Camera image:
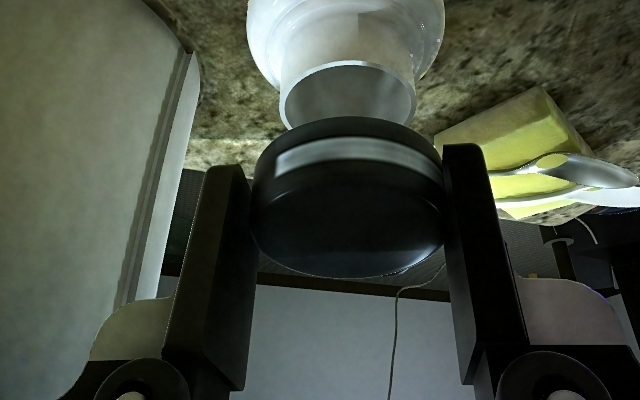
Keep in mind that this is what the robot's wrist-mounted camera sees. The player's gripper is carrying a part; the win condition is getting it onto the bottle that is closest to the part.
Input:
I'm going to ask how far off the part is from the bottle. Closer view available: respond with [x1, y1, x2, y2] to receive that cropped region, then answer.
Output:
[240, 0, 510, 270]
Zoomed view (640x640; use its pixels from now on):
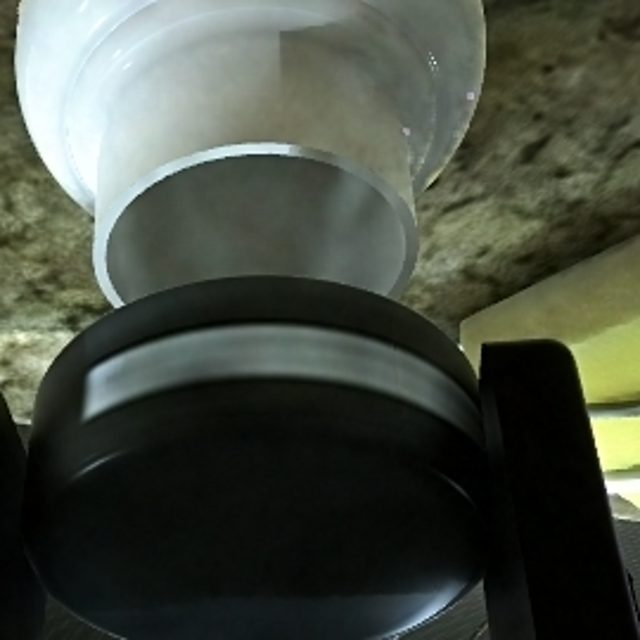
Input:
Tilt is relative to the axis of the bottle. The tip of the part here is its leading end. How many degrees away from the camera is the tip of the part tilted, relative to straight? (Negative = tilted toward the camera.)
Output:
7°
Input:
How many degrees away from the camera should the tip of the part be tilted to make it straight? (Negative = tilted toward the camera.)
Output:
-7°
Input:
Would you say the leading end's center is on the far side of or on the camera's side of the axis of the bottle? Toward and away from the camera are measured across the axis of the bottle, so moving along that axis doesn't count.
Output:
far side
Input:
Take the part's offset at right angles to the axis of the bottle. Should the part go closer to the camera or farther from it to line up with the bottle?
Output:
Closer
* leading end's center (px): x=255, y=431
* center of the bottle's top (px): x=254, y=264
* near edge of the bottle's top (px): x=250, y=142
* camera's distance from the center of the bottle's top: 10.5 cm
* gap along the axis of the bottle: 18.1 mm
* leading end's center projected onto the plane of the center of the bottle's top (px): x=250, y=274
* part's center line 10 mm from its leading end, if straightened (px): x=258, y=531
